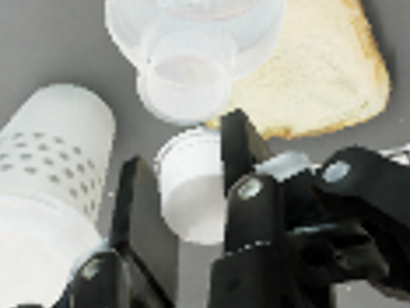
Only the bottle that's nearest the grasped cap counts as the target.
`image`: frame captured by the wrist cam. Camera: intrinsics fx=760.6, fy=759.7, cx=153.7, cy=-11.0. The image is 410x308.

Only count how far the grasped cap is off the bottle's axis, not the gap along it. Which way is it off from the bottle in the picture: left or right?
Right

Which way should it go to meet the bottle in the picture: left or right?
Left

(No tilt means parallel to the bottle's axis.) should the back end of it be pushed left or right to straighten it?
left

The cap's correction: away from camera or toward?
Toward the camera.

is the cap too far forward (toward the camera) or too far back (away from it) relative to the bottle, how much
too far back, 14.5 mm
